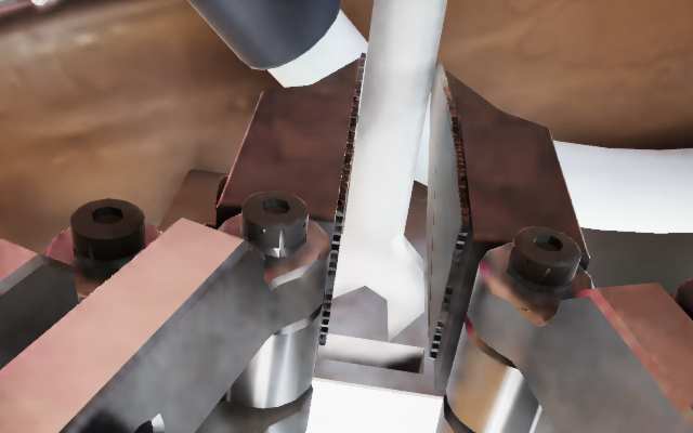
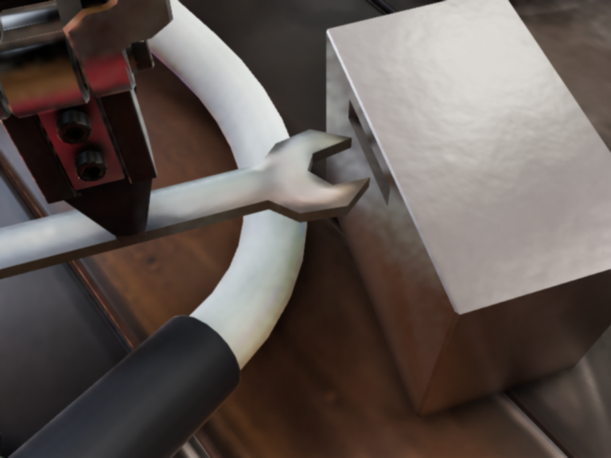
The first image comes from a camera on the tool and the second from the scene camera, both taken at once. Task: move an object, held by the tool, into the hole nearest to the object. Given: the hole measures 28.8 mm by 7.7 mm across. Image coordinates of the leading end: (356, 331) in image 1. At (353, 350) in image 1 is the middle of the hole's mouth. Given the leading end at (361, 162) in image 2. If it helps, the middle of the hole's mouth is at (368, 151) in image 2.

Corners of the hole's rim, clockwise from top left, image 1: (286, 327), (424, 348), (423, 374), (280, 352)
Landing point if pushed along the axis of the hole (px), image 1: (355, 337)
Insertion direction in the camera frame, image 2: [0.96, -0.27, 0.13]
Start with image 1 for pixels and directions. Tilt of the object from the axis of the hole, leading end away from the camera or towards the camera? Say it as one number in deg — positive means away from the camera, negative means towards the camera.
1
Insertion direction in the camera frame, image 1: [-0.11, 0.83, 0.54]
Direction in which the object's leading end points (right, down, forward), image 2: [0.96, -0.25, 0.15]
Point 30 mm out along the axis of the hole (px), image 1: (373, 228)
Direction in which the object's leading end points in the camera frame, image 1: [-0.12, 0.82, 0.56]
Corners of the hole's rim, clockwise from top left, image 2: (349, 98), (390, 188), (387, 206), (348, 118)
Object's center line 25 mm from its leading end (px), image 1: (373, 233)
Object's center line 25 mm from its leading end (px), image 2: (264, 186)
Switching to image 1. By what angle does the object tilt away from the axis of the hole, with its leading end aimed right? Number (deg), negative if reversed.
-1
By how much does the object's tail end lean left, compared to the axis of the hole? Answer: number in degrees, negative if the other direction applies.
-1
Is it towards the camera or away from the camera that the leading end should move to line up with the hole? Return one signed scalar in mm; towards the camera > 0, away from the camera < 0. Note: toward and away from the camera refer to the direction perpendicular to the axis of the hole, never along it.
4
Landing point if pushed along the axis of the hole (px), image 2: (367, 161)
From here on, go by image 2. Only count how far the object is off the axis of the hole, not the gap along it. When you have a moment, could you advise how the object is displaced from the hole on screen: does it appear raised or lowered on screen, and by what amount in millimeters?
Lowered, 2 mm
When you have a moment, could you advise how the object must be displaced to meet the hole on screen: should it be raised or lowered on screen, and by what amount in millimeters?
Raised, 2 mm
